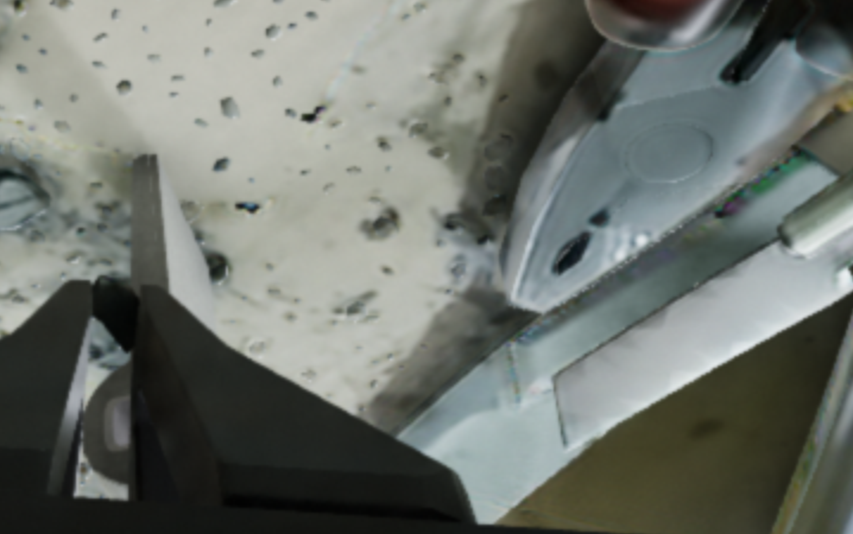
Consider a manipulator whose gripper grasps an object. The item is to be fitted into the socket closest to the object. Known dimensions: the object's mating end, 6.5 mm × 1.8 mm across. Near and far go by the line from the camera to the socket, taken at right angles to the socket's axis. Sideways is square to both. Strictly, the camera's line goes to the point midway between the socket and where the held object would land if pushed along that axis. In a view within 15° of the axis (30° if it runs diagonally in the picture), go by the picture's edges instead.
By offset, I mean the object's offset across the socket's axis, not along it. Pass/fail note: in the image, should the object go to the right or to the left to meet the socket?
To the left

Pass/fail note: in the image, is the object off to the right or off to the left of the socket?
Off to the right

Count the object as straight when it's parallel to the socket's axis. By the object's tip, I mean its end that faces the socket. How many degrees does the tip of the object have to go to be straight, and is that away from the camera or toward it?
9°, away from the camera

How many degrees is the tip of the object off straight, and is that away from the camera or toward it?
9°, toward the camera

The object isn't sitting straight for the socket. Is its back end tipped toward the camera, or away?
Away
